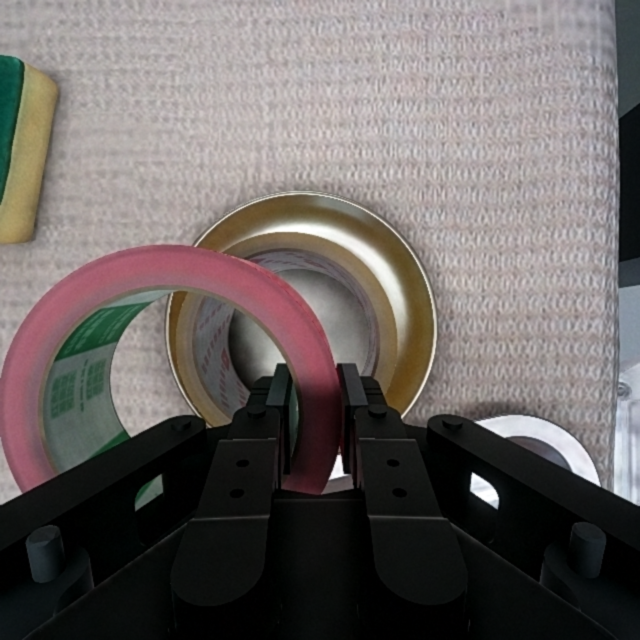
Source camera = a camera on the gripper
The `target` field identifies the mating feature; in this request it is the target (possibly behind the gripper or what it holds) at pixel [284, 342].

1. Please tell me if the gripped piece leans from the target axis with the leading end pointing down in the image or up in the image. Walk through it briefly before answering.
Leading end at (206, 382)
30 mm back along its center line: (184, 404)
If it were straight, that would be at (177, 393)
The difference has a component of 10.3 px down in the image
At about 3.06 px/mm, that's 10.3 / 3.06 = 3.4 mm
Its tail end leans asin(3.4 / 30) = 7° that way, so its leading end points up in the image
So: Up
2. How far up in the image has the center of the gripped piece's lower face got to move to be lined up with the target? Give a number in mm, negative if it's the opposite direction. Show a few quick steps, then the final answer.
Leading end at (206, 382), target at (284, 342)
Gap along the axis ≈ 7.4 mm
Pushed straight on, it lands at (212, 380)
Its miss has a component of 37.8 px down in the image
Scale that way ≈ 2.44 px/mm
Offset = 37.8 / 2.44 = 15.5 mm
So: 15.5
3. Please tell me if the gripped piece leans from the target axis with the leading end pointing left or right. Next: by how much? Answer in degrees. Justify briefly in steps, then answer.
Leading end at (206, 382)
30 mm back along its center line: (184, 404)
If it were straight, that would be at (177, 393)
The difference has a component of 7.0 px right
At about 2.99 px/mm, that's 7.0 / 2.99 = 2.3 mm
Its tail end leans asin(2.3 / 30) = 4° that way, so its leading end points left
So: Left, 4 deg
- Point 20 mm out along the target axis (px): (277, 344)
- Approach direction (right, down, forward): [0.06, 0.02, 1.00]
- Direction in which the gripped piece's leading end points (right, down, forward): [-0.02, -0.09, 1.00]
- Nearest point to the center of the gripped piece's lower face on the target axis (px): (282, 343)
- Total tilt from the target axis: 8 deg
